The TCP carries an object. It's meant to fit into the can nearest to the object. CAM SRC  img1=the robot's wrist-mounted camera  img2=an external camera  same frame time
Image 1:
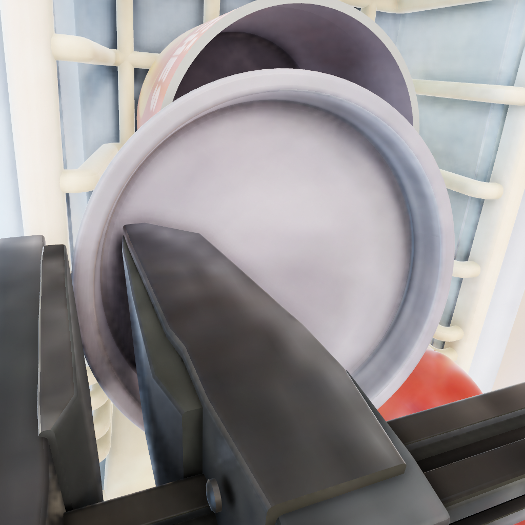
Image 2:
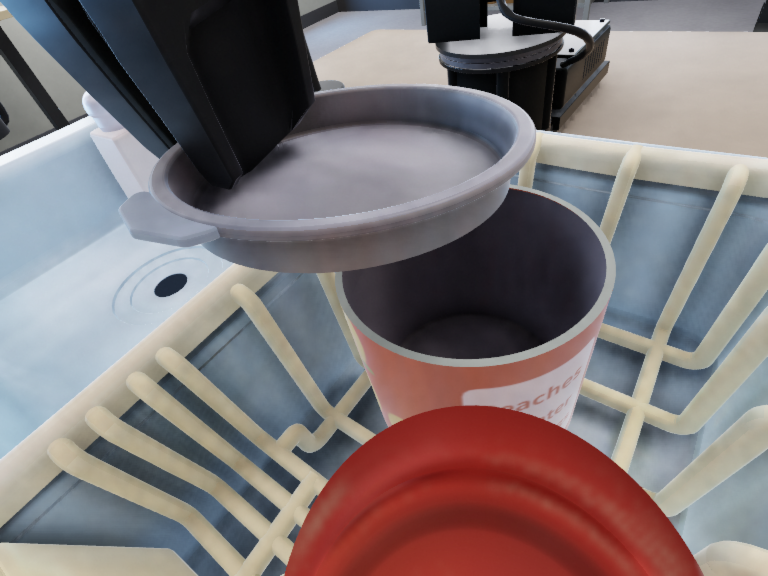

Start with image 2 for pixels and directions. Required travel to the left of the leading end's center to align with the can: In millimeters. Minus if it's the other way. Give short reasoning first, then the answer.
Leading end at [349, 179], can at [465, 255]
Gap along the axis ≈ 26.8 mm
Pushed straight in, it lands at [375, 280]
Its miss has a component of 93.0 px to the left
Scale that way ≈ 4.26 px/mm
Offset = 93.0 / 4.26 = 21.8 mm
Answer: -21.8
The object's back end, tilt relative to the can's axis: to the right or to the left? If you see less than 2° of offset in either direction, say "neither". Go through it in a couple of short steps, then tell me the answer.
Leading end at [349, 179]
10 mm back along its center line: [340, 125]
If it were straight, that would be at [336, 128]
The difference has a component of 3.8 px to the right
At about 5.69 px/mm, that's 3.8 / 5.69 = 0.7 mm
Its back end leans asin(0.7 / 10) = 4° that way, so its leading end points to the left
Answer: right
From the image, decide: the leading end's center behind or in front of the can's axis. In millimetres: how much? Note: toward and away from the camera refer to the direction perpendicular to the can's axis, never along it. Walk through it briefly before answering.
Image 2: leading end at [349, 179], can at [465, 255]
Image 1: leading end at [271, 271], can at [298, 154]
Let g be the gap along the axis, d the offset away from image 2's camera, and s the offset to the right in image 2
s ≈ -21.8 mm
In image 2 it looks 15.6 mm out along the axis: 0.76 g + 0.65 d + 0.09 s = 15.6
In image 1 it looks 3.7 mm out along the axis: 0.43 g - 0.76 d + 0.5 s = 3.7
Solving: g = 26.6 mm, d = -4.1 mm
Answer: in front, 4.1 mm
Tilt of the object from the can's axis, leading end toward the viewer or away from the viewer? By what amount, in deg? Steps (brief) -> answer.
Leading end at [349, 179]
10 mm back along its center line: [340, 125]
If it were straight, that would be at [336, 128]
The difference has a component of 2.3 px away from the viewer
At about 2.43 px/mm, that's 2.3 / 2.43 = 0.9 mm
Its back end leans asin(0.9 / 10) = 5° that way, so its leading end points toward the viewer
Answer: toward, 5°
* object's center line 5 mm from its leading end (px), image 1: [281, 279]
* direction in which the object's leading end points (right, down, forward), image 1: [-0.33, -0.26, 0.91]
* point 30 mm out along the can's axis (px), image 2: [460, 133]
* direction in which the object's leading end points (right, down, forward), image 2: [0.10, 0.77, 0.63]
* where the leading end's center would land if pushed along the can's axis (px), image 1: [231, 225]
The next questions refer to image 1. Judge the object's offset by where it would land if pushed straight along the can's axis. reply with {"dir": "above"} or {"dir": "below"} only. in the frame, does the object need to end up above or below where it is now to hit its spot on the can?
{"dir": "above"}
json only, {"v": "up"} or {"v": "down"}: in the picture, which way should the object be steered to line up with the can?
{"v": "up"}
